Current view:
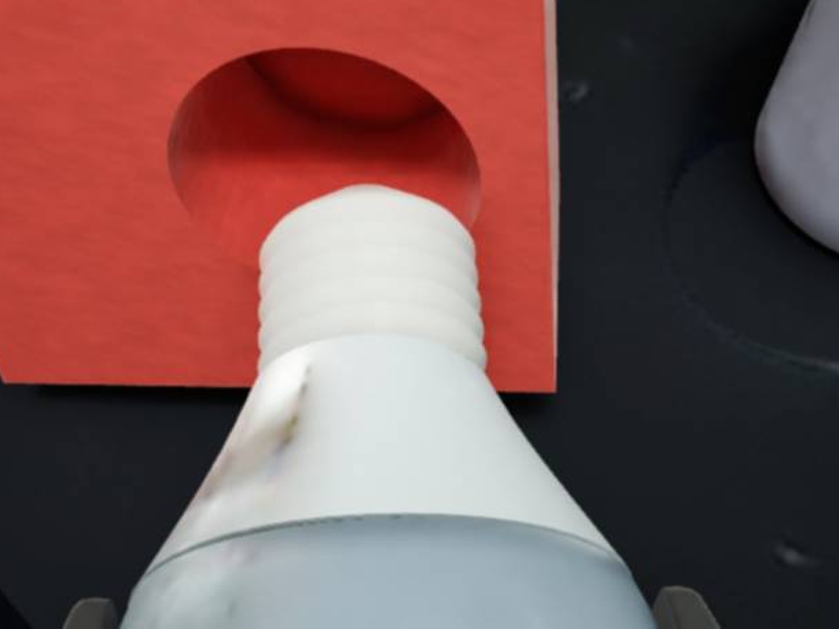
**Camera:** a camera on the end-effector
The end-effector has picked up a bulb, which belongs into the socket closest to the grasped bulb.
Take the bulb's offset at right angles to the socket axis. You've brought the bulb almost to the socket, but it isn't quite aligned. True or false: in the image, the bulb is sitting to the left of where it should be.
False
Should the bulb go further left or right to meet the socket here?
left
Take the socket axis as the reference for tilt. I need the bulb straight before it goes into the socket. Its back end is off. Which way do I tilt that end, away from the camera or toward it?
Toward the camera.
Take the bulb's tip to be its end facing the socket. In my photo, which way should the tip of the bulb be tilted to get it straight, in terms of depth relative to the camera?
Away from the camera
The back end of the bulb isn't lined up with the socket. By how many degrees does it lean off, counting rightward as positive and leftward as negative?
+11.1°
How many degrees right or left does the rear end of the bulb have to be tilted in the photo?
11.1° left.
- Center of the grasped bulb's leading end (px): [365, 208]
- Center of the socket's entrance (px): [322, 180]
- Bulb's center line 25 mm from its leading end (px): [373, 389]
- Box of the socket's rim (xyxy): [167, 47, 480, 290]
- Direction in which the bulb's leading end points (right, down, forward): [-0.05, -0.83, 0.56]
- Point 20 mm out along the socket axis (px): [295, 294]
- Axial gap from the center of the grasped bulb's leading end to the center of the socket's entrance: 4.4 mm
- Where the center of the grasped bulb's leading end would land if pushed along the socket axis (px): [369, 185]
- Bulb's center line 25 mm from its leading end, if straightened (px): [336, 361]
